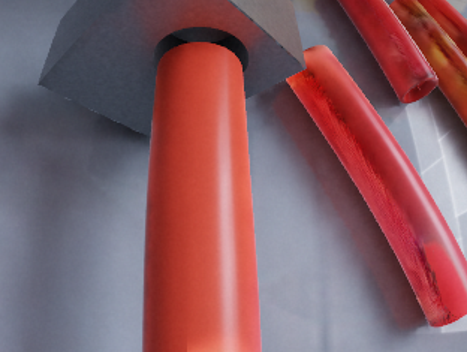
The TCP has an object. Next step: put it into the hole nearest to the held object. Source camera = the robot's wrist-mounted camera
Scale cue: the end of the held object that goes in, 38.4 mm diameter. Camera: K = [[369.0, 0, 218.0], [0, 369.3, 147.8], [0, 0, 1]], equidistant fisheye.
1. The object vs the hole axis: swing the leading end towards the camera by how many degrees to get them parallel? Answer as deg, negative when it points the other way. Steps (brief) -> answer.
If it were straight, the object would be seen about 50° from end-on
It's seen about 49° from end-on
Its tail end leans 50 - 49 = 1° closer to the camera, so its leading end points farther from the camera
Answer: +1
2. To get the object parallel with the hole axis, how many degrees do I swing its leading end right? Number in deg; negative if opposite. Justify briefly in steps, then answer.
Leading end at (199, 70)
50 mm back along its center line: (197, 171)
If it were straight, that would be at (197, 172)
The difference has a component of 0.3 px right
At about 2.64 px/mm, that's 0.3 / 2.64 = 0.1 mm
Its tail end leans asin(0.1 / 50) = 0° that way
Answer: 0
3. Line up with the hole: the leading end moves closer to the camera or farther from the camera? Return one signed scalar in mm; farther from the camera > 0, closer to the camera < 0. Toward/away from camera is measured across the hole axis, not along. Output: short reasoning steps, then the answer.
Leading end at (199, 70), hole at (200, 61)
Gap along the axis ≈ 3.3 mm
Pushed straight in, it lands at (200, 65)
Its miss has a component of 4.1 px farther from the camera
Scale that way ≈ 1.45 px/mm
Offset = 4.1 / 1.45 = 2.8 mm
Answer: -2.8
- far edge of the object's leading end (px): (199, 96)
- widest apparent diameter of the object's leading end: 85 px
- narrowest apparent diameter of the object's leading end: 56 px
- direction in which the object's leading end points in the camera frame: [-0.01, -0.87, 0.49]
